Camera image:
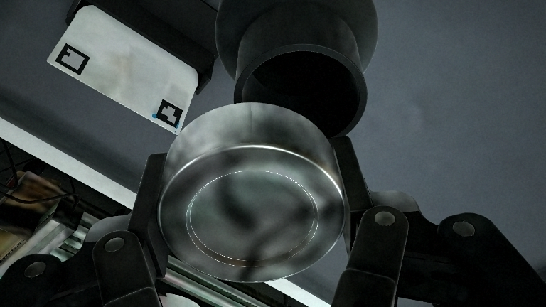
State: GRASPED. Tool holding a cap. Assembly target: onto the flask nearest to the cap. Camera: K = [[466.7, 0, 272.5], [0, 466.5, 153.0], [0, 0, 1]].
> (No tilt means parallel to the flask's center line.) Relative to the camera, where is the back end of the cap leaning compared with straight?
Toward the camera
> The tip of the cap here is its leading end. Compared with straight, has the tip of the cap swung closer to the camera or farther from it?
farther
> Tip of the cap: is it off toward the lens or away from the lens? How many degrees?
Away from the lens, 8°
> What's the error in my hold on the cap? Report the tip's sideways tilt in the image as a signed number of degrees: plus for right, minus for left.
-3°
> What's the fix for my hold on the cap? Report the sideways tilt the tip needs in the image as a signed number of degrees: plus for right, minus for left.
3°
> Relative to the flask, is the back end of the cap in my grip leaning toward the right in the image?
Yes
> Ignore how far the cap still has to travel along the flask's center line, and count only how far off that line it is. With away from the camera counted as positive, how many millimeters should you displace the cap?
-8.8 mm
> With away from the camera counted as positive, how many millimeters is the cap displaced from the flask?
8.8 mm
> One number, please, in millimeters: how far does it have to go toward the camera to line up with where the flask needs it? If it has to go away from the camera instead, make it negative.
+8.8 mm
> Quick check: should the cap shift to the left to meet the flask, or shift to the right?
It should shift to the right.
